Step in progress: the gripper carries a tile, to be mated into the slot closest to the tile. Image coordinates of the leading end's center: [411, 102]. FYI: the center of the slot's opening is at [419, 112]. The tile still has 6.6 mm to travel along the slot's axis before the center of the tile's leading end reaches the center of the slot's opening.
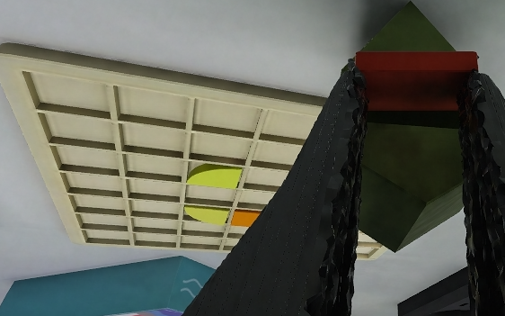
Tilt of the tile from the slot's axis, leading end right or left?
Right
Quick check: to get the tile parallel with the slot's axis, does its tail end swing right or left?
Right
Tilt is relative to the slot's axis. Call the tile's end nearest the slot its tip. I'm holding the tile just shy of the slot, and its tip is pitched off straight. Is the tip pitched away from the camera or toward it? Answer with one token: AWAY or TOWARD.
AWAY
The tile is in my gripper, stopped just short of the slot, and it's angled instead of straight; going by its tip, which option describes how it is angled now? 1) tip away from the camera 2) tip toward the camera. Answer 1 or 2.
1
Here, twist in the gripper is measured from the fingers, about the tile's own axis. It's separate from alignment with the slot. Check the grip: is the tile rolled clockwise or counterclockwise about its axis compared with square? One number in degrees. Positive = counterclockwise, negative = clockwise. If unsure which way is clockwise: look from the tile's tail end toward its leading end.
1.5
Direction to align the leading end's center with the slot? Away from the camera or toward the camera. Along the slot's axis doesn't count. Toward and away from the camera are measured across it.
Away
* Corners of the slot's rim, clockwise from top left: [366, 94], [467, 103], [472, 130], [365, 122]
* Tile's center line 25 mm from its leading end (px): [416, 62]
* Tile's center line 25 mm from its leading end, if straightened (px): [437, 39]
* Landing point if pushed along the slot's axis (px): [406, 115]
